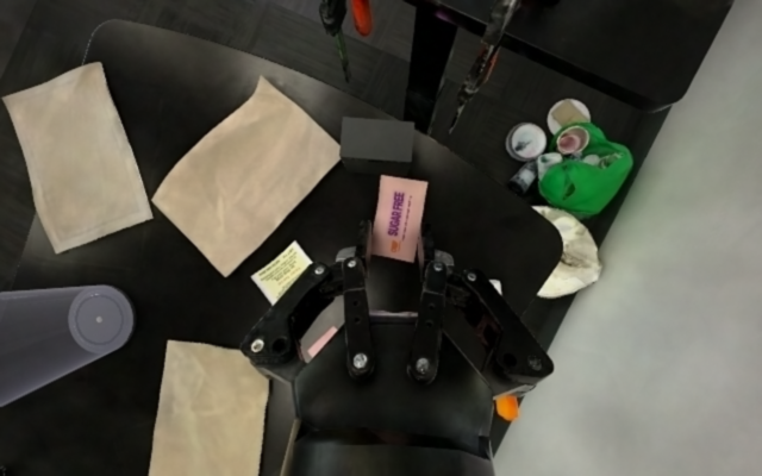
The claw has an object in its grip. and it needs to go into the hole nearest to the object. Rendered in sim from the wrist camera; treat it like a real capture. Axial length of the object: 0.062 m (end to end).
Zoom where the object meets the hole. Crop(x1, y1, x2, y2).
crop(330, 90, 520, 280)
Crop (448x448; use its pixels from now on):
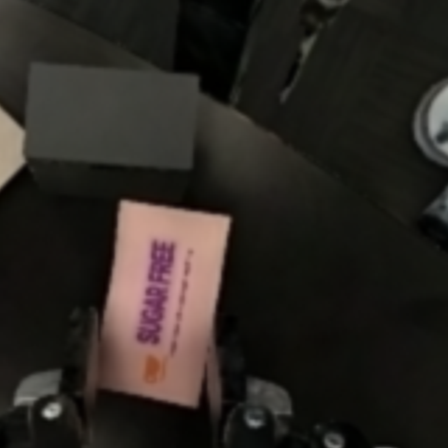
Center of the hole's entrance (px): (106, 167)
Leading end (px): (175, 208)
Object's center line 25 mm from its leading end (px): (163, 285)
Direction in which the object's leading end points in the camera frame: [0.16, -0.99, -0.02]
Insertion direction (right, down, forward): [0.09, -1.00, 0.00]
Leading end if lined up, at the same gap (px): (102, 208)
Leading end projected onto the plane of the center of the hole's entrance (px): (179, 165)
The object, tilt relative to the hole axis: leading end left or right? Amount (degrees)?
Right, 4.1°
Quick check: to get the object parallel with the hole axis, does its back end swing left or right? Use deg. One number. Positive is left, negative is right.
-4.1
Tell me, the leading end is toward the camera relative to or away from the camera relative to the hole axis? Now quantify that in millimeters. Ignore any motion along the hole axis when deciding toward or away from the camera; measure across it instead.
Hard to tell from this view: probably between 14 mm toward and 1 mm toward. A closer look or another angle would help.
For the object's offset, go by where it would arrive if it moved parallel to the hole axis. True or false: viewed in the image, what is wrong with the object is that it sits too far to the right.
True
